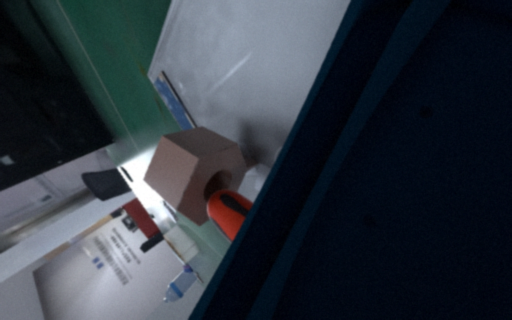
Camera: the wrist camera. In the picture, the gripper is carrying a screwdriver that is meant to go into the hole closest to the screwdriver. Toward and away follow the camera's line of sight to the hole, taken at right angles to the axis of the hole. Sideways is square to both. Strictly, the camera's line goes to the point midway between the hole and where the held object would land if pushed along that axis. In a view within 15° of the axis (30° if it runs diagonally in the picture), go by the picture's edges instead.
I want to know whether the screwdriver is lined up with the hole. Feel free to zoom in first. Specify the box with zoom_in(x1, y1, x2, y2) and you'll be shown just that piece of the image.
zoom_in(170, 130, 280, 240)
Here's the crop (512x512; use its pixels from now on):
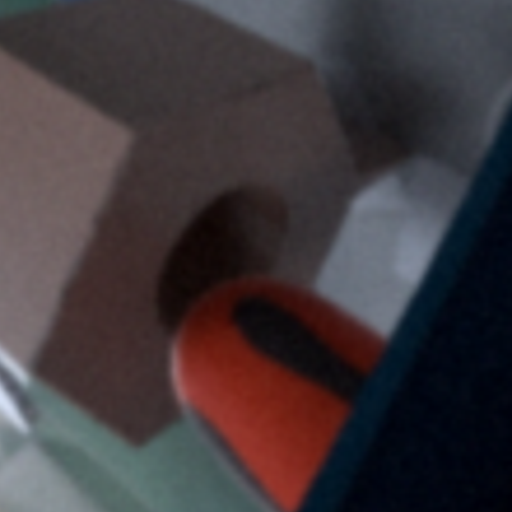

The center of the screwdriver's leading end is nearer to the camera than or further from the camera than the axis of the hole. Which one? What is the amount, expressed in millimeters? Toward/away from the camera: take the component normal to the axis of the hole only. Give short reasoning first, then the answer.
Leading end at (210, 319), hole at (226, 261)
Gap along the axis ≈ 4.2 mm
Pushed straight in, it lands at (191, 305)
Its miss has a component of 2.3 px nearer to the camera
Scale that way ≈ 3.65 px/mm
Offset = 2.3 / 3.65 = 0.6 mm
So: Nearer, 0.6 mm

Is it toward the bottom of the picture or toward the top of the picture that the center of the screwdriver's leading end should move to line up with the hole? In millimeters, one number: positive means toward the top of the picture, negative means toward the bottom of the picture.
8.3

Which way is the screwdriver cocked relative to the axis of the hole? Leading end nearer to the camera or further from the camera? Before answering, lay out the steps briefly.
Leading end at (210, 319)
20 mm back along its center line: (300, 395)
If it were straight, that would be at (309, 393)
The difference has a component of 5.6 px nearer to the camera
At about 3.05 px/mm, that's 5.6 / 3.05 = 1.8 mm
Its tail end leans asin(1.8 / 20) = 5° that way, so its leading end points further from the camera
So: Further
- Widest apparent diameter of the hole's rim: 180 px
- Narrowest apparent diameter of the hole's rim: 98 px
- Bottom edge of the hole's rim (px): (171, 335)
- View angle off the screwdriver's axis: 53°
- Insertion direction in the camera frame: [-0.79, -0.41, 0.47]
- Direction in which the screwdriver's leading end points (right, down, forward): [-0.73, -0.40, 0.55]
